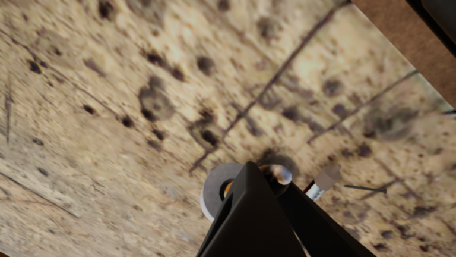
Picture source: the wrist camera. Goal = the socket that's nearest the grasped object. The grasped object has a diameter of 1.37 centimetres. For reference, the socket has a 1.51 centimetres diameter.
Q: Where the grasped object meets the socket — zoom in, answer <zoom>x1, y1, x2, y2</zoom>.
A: <zoom>200, 140, 310, 250</zoom>
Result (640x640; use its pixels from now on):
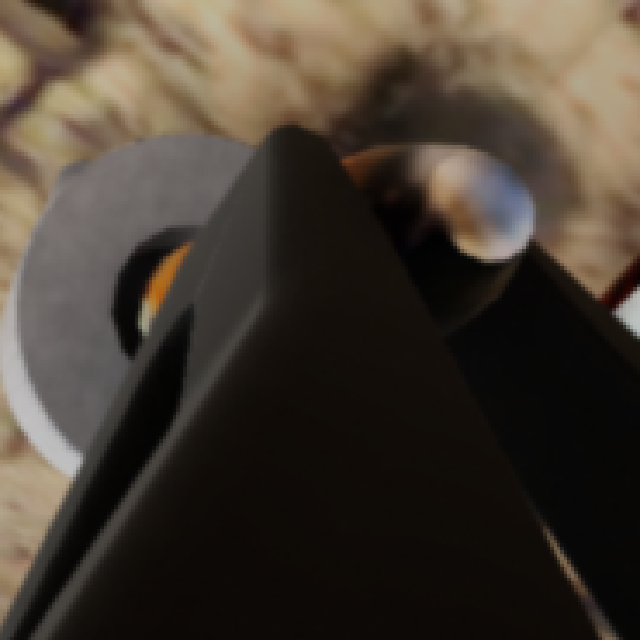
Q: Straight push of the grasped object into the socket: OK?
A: Not yet. Tilt the grasped object's rear end 9° to the left, pivoting on its leading end. Move the grasped object 0.6 mm to the left and 1.6 mm toward the top of the picture. Then push it straight in.
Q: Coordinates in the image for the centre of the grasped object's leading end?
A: [212, 320]
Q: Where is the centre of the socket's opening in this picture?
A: [194, 308]
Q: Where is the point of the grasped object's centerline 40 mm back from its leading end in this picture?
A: [430, 238]
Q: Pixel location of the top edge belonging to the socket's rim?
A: [193, 223]
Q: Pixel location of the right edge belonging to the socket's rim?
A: [276, 309]
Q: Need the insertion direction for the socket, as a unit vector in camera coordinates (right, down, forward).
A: [-0.15, 0.37, 0.92]
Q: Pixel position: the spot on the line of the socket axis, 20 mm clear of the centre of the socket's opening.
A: [238, 278]
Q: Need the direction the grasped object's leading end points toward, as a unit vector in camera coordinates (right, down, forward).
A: [-0.30, 0.37, 0.88]
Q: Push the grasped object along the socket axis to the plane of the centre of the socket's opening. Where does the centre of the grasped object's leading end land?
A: [201, 326]
